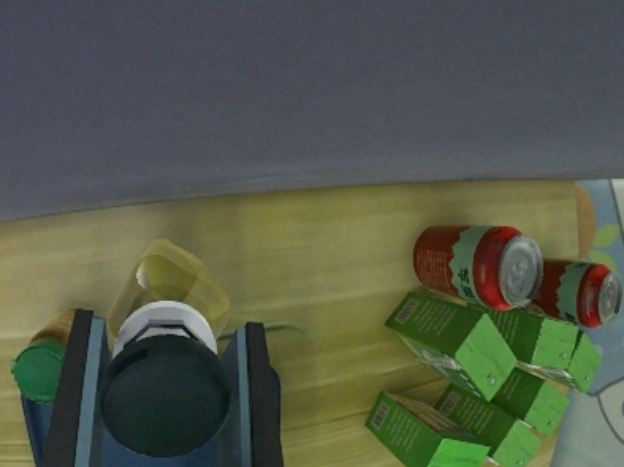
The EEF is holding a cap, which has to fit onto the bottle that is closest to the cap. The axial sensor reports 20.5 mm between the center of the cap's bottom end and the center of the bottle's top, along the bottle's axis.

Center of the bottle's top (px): (165, 364)
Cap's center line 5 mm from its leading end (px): (165, 401)
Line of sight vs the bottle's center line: 20.2 degrees
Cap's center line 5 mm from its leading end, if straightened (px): (164, 400)
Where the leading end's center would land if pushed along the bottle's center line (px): (165, 364)

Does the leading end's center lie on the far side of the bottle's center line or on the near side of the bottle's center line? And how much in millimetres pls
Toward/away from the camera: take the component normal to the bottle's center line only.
0.0 mm

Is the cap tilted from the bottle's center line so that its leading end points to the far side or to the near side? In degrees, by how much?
3.8 degrees to the near side

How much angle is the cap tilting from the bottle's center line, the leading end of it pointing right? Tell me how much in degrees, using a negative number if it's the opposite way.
-1.7
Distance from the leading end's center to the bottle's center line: 0.0 mm
